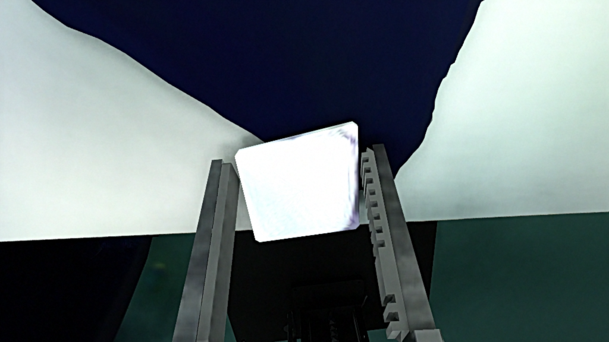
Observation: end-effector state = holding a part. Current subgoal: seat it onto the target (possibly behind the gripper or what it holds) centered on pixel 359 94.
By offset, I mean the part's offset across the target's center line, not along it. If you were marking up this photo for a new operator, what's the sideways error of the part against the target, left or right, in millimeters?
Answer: Left, 28.0 mm
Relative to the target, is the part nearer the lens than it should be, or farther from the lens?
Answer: Farther
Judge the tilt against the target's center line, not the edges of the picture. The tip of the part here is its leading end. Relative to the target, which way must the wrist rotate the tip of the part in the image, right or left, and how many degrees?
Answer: Left, 2.6 degrees
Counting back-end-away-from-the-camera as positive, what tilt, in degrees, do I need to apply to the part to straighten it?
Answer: 2.5 degrees
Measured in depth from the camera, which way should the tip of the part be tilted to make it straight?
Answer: Toward the camera
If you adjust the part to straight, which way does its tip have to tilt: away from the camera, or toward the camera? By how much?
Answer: Toward the camera, 2.5 degrees
